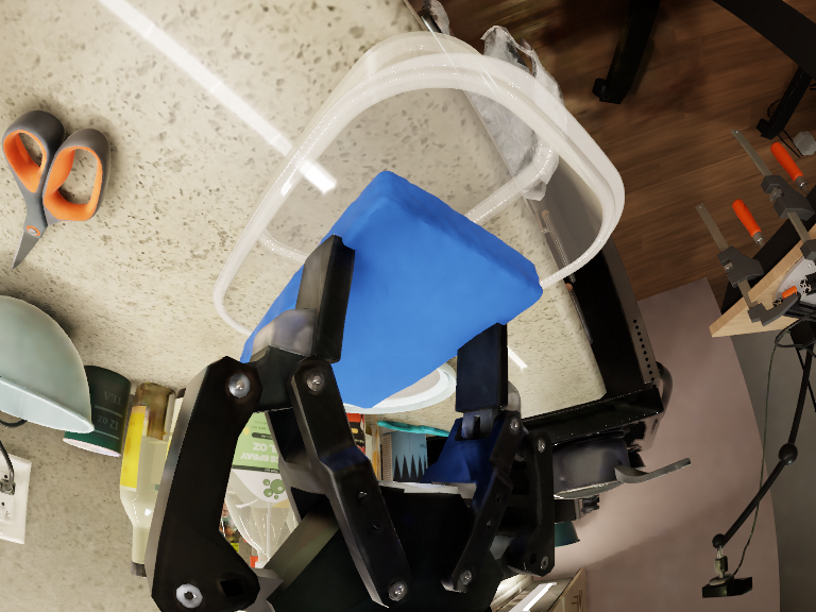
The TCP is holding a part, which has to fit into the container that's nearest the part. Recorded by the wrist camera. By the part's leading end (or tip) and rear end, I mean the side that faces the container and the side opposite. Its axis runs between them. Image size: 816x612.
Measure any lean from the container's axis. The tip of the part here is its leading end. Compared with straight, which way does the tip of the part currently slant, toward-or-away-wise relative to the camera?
Away from the camera
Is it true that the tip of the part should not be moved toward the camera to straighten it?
No
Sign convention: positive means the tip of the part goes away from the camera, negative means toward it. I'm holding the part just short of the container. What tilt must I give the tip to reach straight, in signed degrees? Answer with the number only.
-8.9
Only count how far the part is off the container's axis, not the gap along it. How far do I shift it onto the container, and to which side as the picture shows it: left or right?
8 mm to the right
